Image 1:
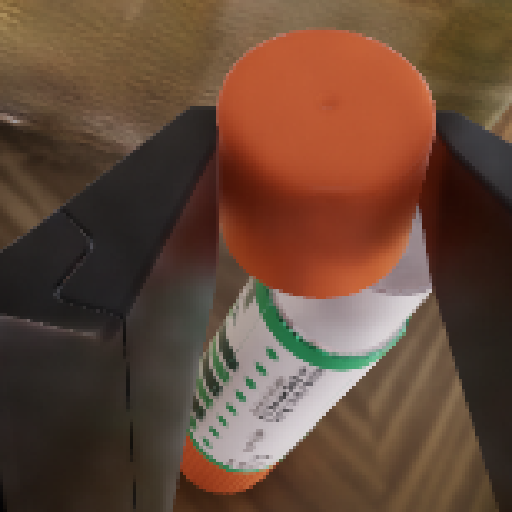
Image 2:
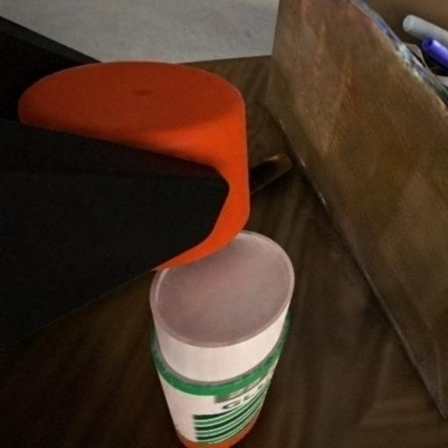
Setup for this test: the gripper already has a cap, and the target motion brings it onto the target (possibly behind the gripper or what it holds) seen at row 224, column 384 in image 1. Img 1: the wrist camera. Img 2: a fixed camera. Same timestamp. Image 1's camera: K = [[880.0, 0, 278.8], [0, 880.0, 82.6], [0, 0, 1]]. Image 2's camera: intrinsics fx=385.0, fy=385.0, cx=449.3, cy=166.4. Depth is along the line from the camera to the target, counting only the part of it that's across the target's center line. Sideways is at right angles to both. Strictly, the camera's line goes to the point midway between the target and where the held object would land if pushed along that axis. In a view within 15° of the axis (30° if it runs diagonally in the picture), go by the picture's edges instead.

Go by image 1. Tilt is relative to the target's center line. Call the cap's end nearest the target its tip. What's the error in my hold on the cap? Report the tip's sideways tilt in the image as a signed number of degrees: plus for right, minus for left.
14°
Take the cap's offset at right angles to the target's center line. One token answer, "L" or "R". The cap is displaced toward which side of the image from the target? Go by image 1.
L
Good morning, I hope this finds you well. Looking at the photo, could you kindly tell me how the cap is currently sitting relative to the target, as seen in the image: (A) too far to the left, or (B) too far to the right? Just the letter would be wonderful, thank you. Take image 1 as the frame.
A
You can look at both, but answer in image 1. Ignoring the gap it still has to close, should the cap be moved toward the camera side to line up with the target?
No
